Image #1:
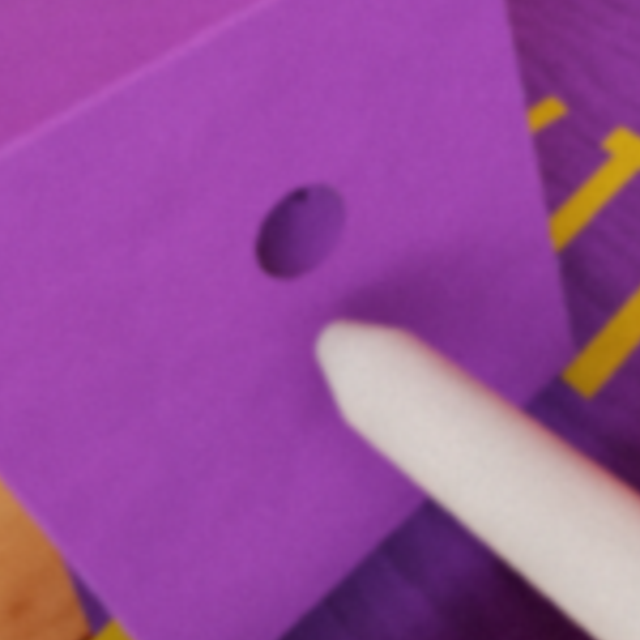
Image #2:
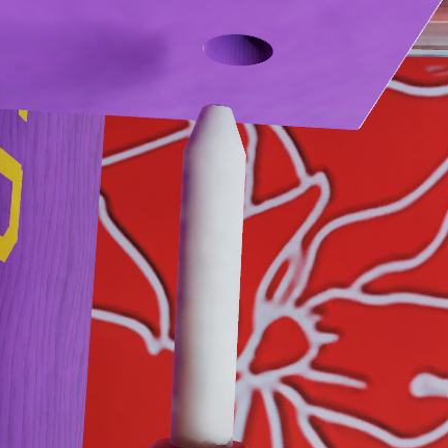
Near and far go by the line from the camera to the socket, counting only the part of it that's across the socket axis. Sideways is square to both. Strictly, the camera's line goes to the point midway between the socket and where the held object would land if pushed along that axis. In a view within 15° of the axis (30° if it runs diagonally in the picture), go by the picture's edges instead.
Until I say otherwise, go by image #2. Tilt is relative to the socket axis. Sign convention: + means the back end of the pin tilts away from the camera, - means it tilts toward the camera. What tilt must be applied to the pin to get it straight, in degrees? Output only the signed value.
-7
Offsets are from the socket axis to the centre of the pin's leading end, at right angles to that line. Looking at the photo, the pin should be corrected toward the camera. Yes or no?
No
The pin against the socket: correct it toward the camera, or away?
away
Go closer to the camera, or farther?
Farther.
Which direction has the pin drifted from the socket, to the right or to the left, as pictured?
It has drifted to the left.
